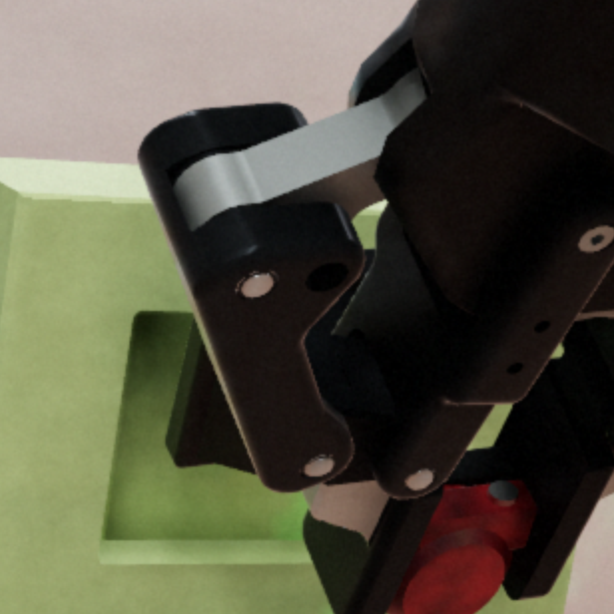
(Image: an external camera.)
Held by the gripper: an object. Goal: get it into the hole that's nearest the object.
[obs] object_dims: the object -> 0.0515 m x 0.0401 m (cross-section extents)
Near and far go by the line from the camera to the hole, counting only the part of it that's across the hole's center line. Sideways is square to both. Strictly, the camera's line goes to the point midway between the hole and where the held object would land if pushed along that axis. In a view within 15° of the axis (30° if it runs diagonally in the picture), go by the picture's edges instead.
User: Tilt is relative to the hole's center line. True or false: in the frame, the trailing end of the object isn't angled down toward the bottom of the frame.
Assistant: False

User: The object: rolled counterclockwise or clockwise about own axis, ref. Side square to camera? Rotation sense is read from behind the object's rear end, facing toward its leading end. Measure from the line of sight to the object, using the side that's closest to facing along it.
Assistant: Clockwise

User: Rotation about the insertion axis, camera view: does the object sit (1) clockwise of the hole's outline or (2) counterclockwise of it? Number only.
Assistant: 2

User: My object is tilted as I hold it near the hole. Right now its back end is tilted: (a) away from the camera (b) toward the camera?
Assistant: a
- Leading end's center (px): (322, 338)
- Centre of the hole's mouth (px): (260, 440)
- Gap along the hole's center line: 13 mm
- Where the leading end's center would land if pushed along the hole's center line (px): (285, 317)
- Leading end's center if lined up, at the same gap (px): (297, 463)
